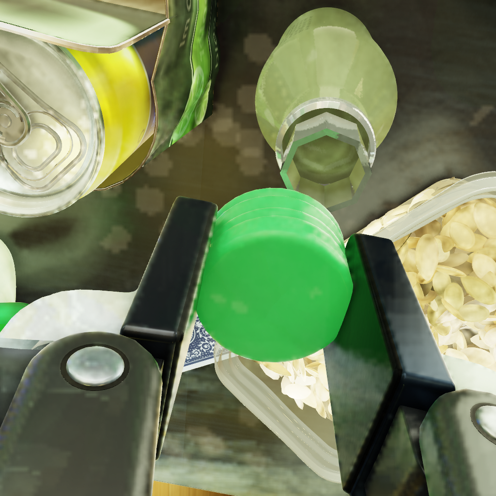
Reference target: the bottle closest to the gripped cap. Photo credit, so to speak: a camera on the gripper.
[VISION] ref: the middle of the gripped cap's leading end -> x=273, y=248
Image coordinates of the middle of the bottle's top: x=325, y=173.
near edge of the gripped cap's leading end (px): x=277, y=184
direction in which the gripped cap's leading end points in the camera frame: [0.05, -0.49, 0.87]
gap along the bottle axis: 28.1 mm
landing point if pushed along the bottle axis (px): x=283, y=190
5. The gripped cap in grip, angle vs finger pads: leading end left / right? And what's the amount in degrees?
0 degrees
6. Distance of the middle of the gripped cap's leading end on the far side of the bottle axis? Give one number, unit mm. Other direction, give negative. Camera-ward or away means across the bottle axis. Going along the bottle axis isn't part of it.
+5.1
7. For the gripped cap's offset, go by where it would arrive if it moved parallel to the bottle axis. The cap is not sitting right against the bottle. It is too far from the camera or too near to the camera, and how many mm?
Too far from the camera, by 5.1 mm.
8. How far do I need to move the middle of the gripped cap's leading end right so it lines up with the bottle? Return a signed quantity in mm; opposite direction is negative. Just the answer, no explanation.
+9.2
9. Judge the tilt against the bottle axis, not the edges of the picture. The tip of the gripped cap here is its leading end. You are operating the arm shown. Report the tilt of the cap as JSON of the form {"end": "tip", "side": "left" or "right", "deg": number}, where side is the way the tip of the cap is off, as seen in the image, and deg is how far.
{"end": "tip", "side": "left", "deg": 5}
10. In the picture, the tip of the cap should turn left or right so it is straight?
right
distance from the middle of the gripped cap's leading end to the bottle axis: 10.5 mm
